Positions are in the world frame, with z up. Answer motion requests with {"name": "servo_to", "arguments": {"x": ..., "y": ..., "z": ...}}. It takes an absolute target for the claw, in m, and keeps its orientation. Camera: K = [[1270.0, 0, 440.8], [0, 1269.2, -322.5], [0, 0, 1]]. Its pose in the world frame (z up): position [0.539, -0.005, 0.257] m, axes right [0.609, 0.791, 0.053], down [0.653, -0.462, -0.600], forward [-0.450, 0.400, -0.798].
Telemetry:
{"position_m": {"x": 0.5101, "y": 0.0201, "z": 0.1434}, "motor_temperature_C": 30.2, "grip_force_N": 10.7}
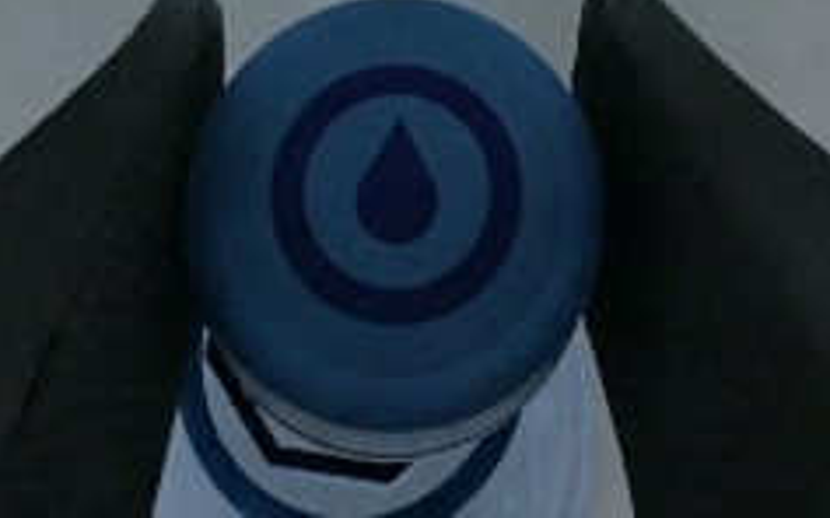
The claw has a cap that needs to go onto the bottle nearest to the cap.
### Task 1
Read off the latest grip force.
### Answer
10.7 N
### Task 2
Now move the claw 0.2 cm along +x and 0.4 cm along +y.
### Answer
{"name": "servo_to", "arguments": {"x": 0.5121, "y": 0.0241, "z": 0.1434}}
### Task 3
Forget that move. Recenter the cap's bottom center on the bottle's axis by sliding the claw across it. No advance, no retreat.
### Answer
{"name": "servo_to", "arguments": {"x": 0.5111, "y": 0.0155, "z": 0.1434}}
